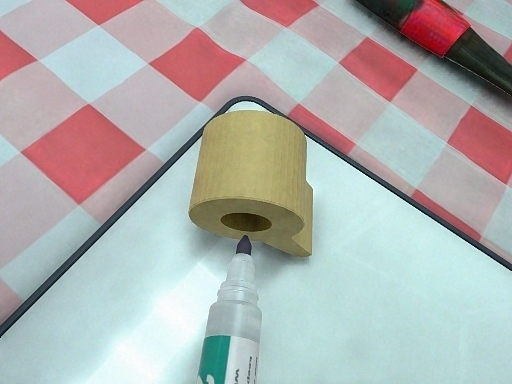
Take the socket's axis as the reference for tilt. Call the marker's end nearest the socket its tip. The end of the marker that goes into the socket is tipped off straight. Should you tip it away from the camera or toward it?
toward
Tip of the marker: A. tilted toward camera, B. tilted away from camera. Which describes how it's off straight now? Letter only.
B
